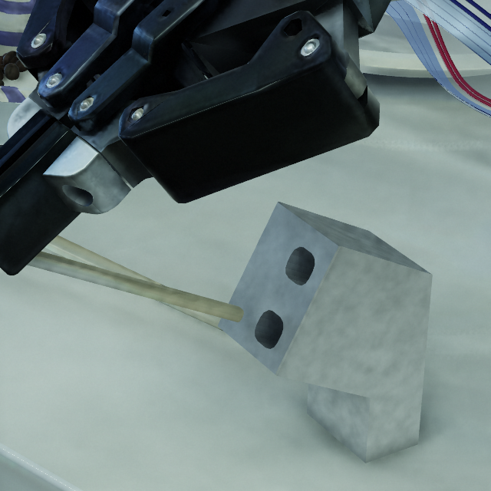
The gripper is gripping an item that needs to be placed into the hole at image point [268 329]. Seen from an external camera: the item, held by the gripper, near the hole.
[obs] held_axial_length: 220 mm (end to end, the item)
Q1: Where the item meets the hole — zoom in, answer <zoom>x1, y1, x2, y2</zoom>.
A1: <zoom>140, 250, 300, 410</zoom>
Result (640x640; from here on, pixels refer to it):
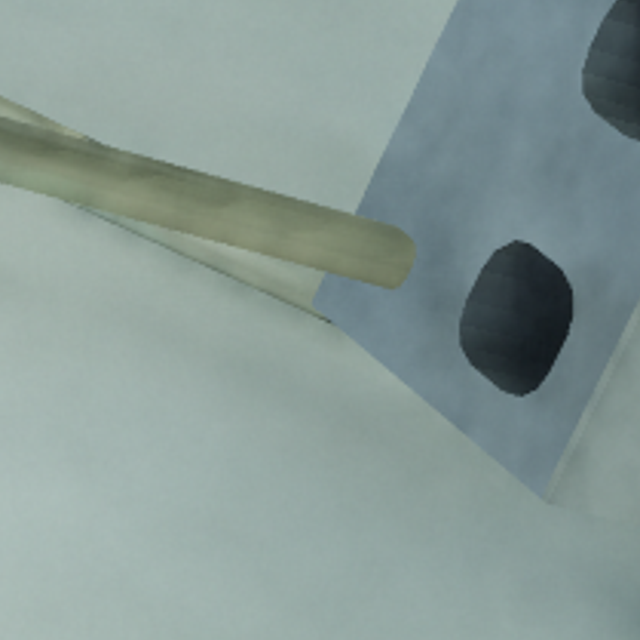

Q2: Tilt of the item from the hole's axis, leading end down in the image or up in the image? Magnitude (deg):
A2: 1° down

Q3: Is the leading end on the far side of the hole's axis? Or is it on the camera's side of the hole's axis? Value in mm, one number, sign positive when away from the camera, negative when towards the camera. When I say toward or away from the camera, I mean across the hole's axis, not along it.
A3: 7.7

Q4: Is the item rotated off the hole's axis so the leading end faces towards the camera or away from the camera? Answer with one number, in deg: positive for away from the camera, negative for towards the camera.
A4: -1

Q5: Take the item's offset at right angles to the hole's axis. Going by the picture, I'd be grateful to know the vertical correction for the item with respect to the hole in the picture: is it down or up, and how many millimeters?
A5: Down, 2.1 mm

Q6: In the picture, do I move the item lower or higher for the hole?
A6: Move it lower in the picture.
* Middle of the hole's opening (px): [516, 319]
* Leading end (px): [391, 257]
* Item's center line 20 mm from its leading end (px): [185, 199]
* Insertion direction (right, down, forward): [0.73, 0.22, 0.65]
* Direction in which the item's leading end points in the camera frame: [0.73, 0.23, 0.64]
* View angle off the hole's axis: 48°
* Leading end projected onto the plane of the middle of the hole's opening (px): [455, 274]
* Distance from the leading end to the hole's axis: 7.9 mm
